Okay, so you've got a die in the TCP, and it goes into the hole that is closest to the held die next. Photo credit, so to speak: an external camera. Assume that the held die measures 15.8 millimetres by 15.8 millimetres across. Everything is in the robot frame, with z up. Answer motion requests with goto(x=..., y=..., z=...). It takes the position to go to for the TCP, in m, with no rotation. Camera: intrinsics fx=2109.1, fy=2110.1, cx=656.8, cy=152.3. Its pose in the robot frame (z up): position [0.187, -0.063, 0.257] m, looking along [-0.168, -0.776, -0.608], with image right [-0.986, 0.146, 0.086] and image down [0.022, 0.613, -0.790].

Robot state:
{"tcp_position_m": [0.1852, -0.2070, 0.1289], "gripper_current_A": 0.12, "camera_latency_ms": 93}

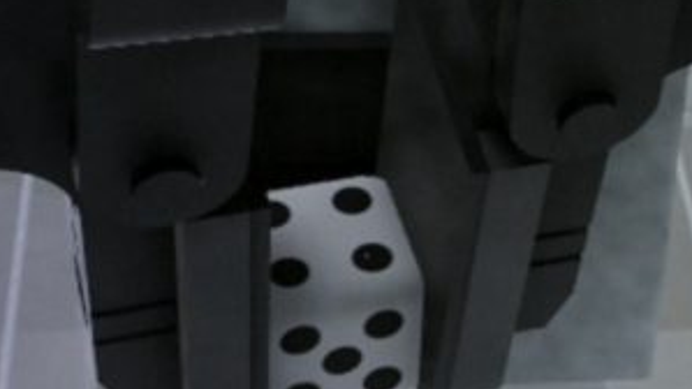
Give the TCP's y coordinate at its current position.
-0.2070 m
